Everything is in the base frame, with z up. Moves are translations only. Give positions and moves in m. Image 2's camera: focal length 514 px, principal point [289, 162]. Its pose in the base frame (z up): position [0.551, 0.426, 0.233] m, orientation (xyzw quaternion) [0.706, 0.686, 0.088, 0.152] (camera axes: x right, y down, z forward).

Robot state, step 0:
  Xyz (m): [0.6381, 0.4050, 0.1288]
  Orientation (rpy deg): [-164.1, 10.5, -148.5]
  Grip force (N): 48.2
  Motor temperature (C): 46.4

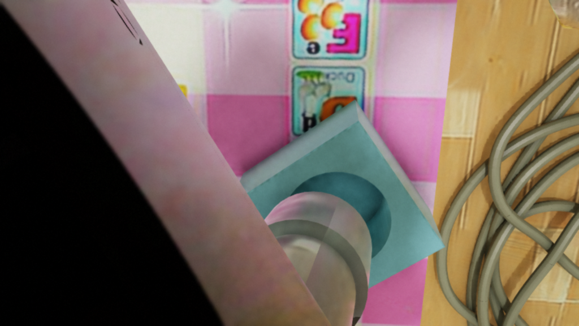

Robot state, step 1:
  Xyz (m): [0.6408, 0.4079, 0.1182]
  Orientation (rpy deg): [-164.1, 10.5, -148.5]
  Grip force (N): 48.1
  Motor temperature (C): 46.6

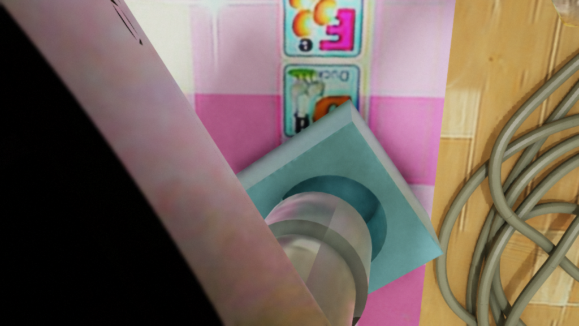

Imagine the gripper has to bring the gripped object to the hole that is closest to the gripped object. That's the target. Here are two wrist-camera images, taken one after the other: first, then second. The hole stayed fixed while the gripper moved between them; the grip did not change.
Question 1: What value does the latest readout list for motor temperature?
46.6 C
